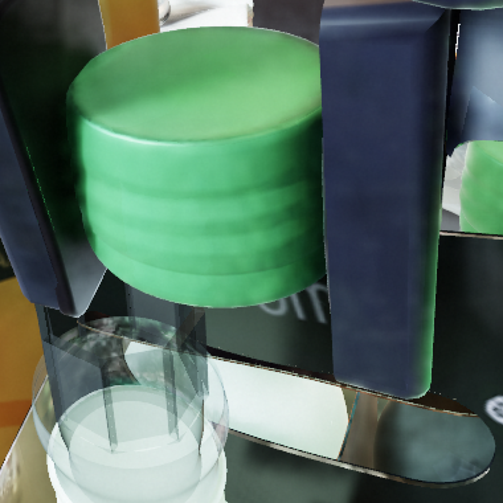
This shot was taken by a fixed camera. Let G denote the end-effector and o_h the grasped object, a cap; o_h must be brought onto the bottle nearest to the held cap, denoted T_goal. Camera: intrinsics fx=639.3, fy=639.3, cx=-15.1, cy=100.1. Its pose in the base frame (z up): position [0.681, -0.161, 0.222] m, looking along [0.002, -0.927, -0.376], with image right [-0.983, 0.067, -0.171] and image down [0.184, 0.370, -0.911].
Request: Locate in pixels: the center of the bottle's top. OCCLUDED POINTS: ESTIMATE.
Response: [115, 302]
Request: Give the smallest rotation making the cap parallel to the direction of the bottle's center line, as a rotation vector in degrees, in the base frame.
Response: [4, -3, 0]
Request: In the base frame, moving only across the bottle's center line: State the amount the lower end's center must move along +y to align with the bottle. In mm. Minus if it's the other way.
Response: -8.0
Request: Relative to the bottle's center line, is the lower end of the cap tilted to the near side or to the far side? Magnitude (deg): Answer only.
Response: Far side, 4.2°
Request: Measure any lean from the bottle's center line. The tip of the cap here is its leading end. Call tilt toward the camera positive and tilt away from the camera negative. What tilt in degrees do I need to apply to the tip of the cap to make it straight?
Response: +4.2°
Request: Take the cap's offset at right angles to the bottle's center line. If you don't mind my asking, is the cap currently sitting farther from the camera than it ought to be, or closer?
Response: closer
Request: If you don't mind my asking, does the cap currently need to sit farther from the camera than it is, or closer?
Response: farther
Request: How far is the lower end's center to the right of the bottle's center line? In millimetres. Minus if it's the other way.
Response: +11.0
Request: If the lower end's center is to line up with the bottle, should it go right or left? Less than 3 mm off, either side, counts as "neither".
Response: Left
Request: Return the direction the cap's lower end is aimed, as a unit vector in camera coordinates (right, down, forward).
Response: [0.22, 0.88, 0.43]
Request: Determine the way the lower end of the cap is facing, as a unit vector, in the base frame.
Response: [-0.05, -0.06, -1.00]
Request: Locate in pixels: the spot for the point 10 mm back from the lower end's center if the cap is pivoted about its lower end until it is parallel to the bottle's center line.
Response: [203, 138]
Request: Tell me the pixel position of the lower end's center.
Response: [207, 222]
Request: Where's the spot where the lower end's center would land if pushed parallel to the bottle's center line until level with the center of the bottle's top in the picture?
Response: [213, 334]
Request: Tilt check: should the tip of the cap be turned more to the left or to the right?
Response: left
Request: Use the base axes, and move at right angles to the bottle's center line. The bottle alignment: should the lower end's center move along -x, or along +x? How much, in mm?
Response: +x, 9.3 mm
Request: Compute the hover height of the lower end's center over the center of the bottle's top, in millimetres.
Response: 15.0 mm
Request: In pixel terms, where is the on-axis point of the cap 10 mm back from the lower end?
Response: [201, 142]
